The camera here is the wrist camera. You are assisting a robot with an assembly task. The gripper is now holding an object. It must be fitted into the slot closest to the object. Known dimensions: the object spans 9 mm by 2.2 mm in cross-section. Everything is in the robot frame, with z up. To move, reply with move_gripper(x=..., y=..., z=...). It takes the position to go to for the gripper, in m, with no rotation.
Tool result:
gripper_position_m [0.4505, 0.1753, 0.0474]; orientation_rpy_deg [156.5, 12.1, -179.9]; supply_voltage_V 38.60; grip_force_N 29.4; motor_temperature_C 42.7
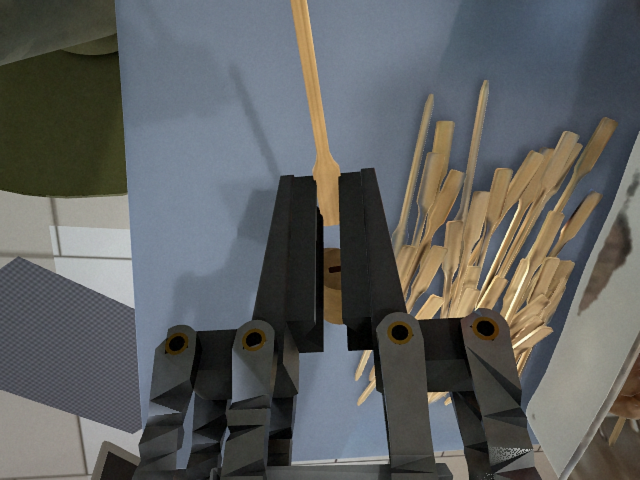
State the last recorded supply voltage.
38.60 V

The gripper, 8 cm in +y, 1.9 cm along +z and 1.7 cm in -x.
move_gripper(x=0.4335, y=0.2553, z=0.0664)
